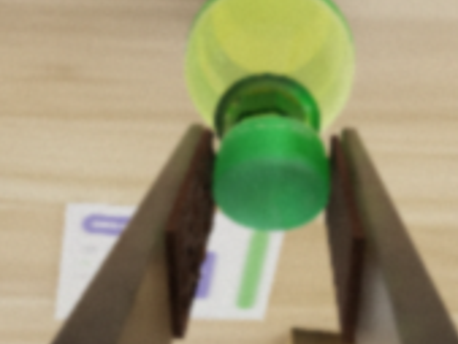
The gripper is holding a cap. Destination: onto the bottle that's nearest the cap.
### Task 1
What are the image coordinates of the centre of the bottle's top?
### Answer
(266, 146)
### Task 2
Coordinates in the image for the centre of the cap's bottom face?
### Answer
(272, 156)
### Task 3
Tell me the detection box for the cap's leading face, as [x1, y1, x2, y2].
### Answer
[217, 115, 326, 191]
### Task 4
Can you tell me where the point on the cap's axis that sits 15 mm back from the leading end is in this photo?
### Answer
(270, 198)
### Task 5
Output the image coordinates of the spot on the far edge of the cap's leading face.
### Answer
(270, 191)
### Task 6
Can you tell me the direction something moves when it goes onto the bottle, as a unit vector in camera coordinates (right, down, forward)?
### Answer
[0.02, -0.53, 0.85]
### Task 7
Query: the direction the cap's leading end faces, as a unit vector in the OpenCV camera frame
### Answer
[0.03, -0.71, 0.70]
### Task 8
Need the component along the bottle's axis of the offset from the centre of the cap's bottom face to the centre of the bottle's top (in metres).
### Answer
0.005 m
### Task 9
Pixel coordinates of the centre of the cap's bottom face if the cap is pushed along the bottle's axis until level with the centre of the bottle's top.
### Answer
(272, 146)
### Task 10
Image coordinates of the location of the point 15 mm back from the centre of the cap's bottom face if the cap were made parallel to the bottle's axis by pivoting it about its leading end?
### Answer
(271, 188)
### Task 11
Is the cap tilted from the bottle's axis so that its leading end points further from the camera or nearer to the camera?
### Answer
nearer
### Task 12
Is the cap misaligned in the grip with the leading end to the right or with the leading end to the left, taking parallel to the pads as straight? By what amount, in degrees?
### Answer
left, 0.6 degrees
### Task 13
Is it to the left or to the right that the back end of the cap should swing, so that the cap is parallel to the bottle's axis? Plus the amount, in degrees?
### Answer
right, 0.3 degrees
